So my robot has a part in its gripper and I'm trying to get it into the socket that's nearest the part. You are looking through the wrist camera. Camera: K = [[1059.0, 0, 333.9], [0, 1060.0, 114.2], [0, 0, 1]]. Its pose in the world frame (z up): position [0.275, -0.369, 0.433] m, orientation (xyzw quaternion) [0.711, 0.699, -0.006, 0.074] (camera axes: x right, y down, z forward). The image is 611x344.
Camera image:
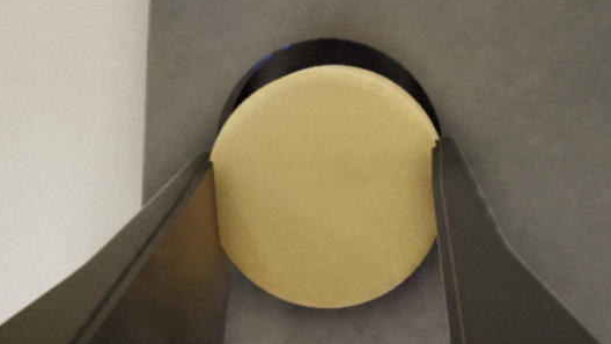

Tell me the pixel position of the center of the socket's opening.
[327, 153]
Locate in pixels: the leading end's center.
[334, 175]
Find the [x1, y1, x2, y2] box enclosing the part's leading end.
[226, 65, 445, 284]
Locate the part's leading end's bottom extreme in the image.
[334, 284]
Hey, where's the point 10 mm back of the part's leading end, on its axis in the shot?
[326, 186]
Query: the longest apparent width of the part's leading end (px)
221
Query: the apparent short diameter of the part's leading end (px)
216
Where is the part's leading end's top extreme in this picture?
[334, 65]
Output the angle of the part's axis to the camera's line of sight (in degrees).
11
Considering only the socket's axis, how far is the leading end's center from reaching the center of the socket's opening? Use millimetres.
Unclear from nearly end-on: probably 0 to 11 mm. A side view would settle it.
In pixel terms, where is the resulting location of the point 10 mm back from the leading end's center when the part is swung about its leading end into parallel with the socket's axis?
[326, 187]
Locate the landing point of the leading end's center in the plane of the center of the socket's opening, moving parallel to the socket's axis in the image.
[335, 174]
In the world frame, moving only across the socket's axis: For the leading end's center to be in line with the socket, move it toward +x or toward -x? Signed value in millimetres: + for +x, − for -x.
-3.1
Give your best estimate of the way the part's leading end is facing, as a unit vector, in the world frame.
[0.00, 0.00, -1.00]
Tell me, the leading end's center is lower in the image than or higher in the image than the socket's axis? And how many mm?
3.1 mm lower
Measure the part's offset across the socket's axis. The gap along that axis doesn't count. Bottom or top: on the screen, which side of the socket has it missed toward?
bottom
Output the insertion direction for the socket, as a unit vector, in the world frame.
[0.00, 0.00, -1.00]
